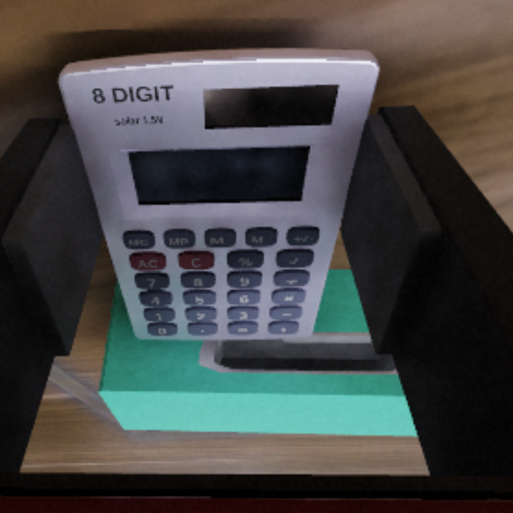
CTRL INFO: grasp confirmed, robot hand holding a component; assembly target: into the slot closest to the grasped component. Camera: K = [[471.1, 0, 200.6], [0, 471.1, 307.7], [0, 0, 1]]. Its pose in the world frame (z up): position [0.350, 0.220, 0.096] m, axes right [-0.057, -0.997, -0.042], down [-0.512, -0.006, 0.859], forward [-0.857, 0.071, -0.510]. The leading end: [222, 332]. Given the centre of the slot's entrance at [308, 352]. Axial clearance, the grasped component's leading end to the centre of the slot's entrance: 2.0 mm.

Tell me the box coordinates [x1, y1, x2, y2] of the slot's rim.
[214, 334, 406, 371]

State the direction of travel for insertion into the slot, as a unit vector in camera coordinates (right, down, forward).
[0.06, 0.51, 0.86]

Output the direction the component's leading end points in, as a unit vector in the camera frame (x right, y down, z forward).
[0.05, 0.59, 0.81]

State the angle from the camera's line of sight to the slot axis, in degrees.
27 degrees

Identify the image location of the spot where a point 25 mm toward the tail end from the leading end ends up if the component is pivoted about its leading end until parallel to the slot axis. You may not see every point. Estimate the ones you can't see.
[220, 289]

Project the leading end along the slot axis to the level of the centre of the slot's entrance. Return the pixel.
[222, 335]

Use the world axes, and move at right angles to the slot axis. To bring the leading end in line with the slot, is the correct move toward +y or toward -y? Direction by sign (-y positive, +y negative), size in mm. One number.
26.8

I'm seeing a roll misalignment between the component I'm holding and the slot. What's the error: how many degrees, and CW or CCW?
2° CCW

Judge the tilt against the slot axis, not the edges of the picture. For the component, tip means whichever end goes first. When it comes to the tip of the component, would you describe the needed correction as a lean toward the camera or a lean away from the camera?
Away

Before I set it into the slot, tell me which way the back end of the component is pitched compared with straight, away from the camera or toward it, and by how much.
Away from the camera by 5°

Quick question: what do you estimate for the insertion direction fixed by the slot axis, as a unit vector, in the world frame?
[-1.00, 0.00, 0.00]

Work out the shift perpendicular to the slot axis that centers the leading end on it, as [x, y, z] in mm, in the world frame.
[0.1, -26.8, 5.6]

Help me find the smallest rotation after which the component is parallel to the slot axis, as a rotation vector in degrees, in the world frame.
[0, -5, 0]
